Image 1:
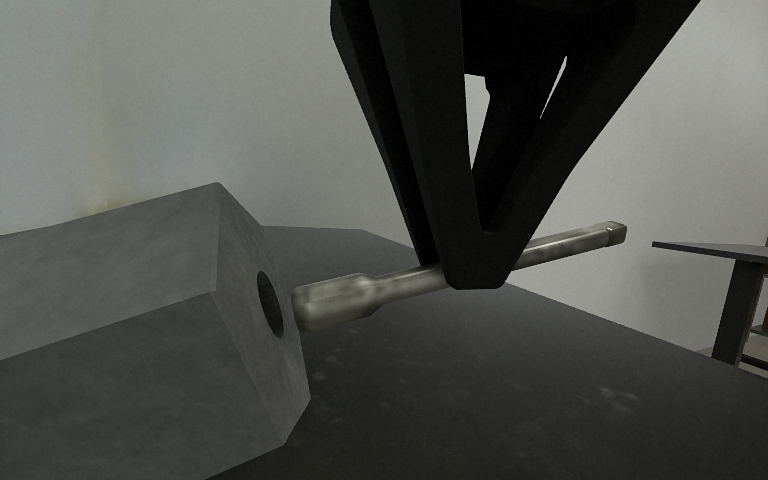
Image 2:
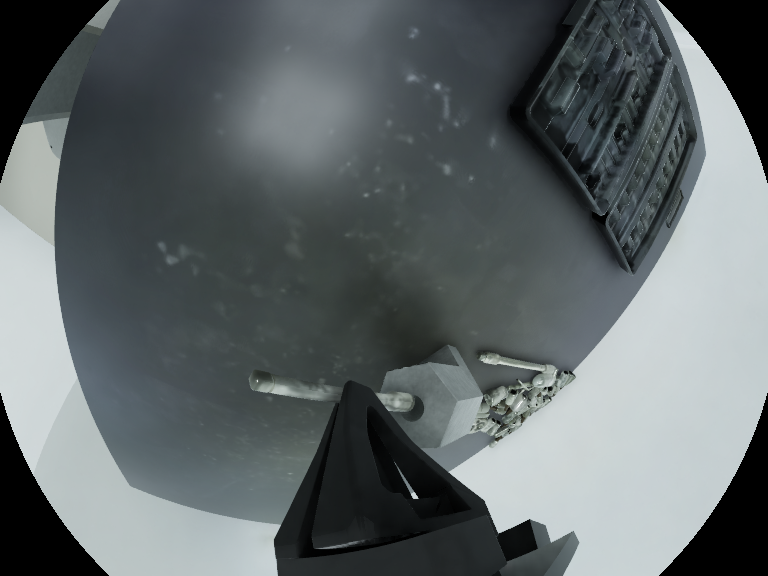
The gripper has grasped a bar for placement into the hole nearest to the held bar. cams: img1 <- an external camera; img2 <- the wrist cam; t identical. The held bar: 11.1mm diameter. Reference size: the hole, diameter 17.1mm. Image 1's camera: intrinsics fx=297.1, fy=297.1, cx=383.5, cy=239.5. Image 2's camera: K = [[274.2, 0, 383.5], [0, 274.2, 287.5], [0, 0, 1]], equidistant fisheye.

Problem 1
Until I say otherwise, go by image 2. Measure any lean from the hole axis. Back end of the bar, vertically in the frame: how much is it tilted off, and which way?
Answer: 6°, up

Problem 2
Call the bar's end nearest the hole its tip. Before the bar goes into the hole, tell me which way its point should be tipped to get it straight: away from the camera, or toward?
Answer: Away

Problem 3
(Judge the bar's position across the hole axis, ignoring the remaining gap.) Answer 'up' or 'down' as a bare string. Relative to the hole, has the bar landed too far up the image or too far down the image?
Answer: up

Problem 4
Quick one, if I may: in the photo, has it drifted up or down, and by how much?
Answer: Up, 4 mm

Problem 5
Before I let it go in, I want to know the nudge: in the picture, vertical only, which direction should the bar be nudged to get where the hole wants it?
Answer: Down
